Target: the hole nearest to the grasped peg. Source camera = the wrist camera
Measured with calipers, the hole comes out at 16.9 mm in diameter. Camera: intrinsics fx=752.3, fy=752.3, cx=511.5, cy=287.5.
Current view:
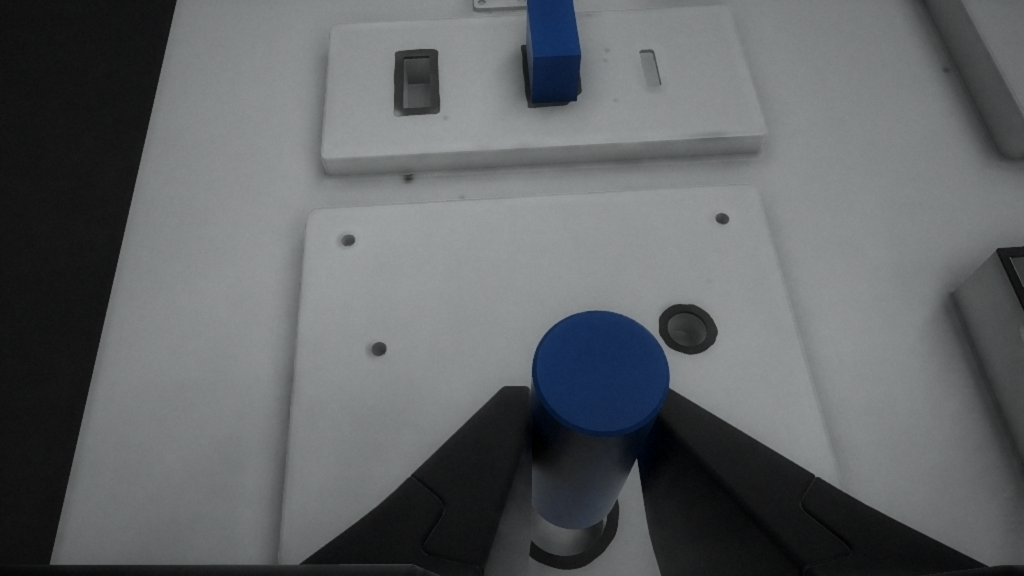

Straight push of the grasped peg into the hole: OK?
Yes. It's lined up and straight, so slide it straight in.
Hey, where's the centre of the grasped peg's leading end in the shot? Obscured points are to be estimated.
[572, 482]
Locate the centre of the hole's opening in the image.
[563, 510]
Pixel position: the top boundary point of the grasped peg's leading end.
[570, 437]
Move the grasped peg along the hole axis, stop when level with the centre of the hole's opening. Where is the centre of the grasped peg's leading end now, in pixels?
[565, 509]
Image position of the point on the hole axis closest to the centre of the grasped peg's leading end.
[569, 483]
